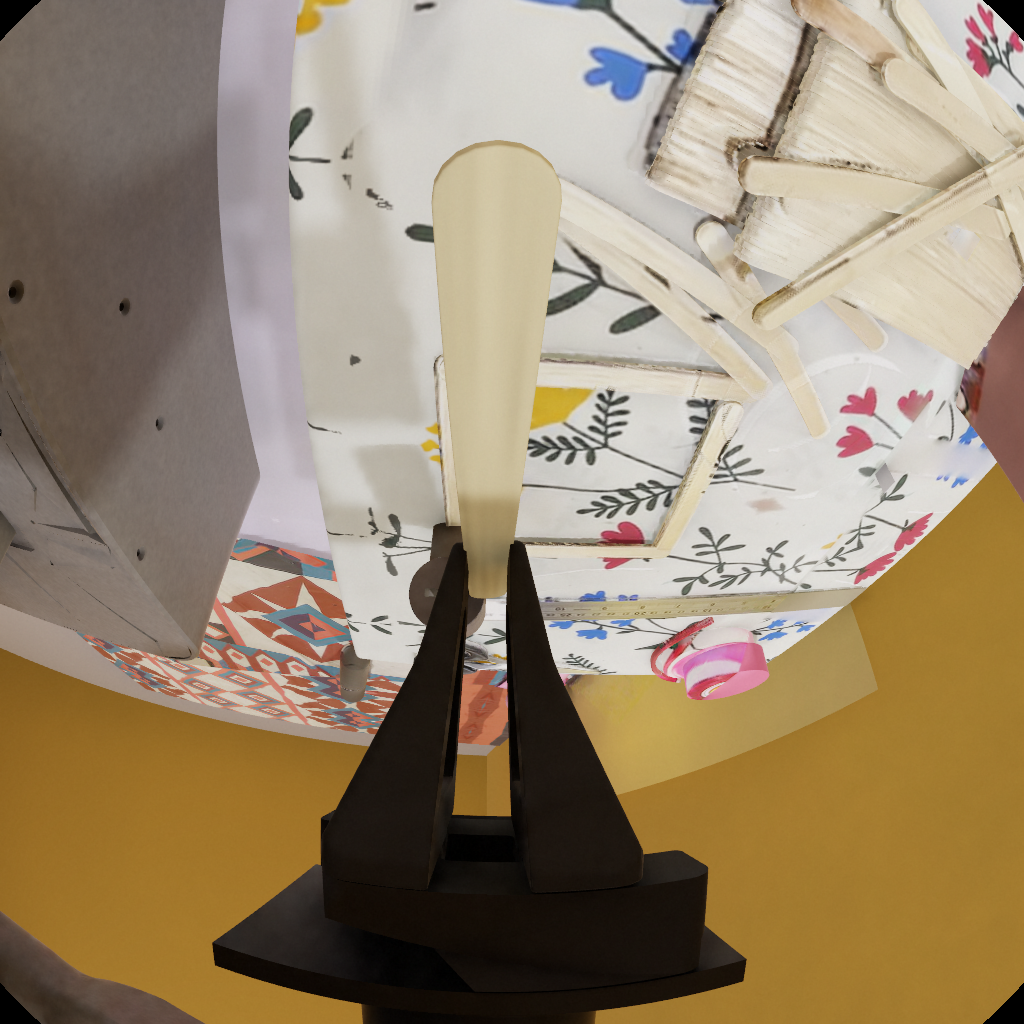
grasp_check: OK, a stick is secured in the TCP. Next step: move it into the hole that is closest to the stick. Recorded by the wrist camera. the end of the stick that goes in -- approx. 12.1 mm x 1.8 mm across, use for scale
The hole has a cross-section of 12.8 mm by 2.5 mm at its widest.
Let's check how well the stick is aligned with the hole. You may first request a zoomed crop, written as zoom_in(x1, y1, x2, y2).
zoom_in(380, 500, 580, 700)
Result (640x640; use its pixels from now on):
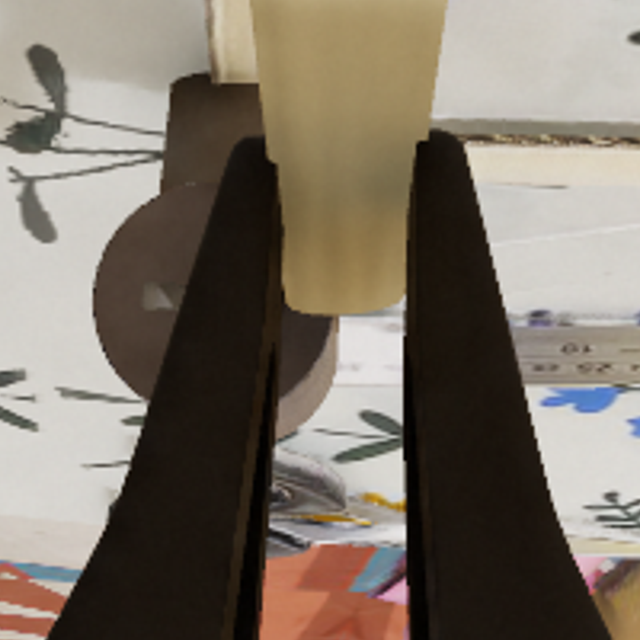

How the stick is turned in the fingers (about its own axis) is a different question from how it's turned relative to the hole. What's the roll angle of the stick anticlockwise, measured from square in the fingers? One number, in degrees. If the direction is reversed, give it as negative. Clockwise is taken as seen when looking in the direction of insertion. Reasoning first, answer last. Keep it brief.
Across its leading end, its midline runs from (306, 309) to (383, 304)
Square in the fingers, that would run from (306, 305) to (384, 308)
So it's rolled about 6° anticlockwise
So: 6

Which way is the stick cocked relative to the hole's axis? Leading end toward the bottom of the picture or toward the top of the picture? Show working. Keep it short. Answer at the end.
Leading end at (345, 307)
50 mm back along its center line: (346, 124)
If it were straight, that would be at (343, 201)
The difference has a component of 77.7 px toward the top of the picture
At about 13.39 px/mm, that's 77.7 / 13.39 = 5.8 mm
Its back end leans asin(5.8 / 50) = 7° that way, so its leading end points toward the bottom of the picture
So: down

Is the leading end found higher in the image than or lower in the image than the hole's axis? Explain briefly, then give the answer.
Leading end at (345, 307), hole at (212, 299)
Gap along the axis ≈ 11.3 mm
Pushed straight in, it lands at (345, 322)
Its miss has a component of 20.9 px toward the bottom of the picture
Scale that way ≈ 8.88 px/mm
Offset = 20.9 / 8.88 = 2.4 mm
So: lower

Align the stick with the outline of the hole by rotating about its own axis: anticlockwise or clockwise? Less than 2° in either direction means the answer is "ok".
clockwise

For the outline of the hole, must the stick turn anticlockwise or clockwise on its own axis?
clockwise

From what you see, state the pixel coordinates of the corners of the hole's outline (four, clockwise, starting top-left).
(156, 284), (270, 291), (269, 313), (155, 306)

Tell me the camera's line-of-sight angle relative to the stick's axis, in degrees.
15

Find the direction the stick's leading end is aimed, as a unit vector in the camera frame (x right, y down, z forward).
[-0.05, 0.43, 0.90]

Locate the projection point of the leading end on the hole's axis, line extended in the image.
(203, 282)
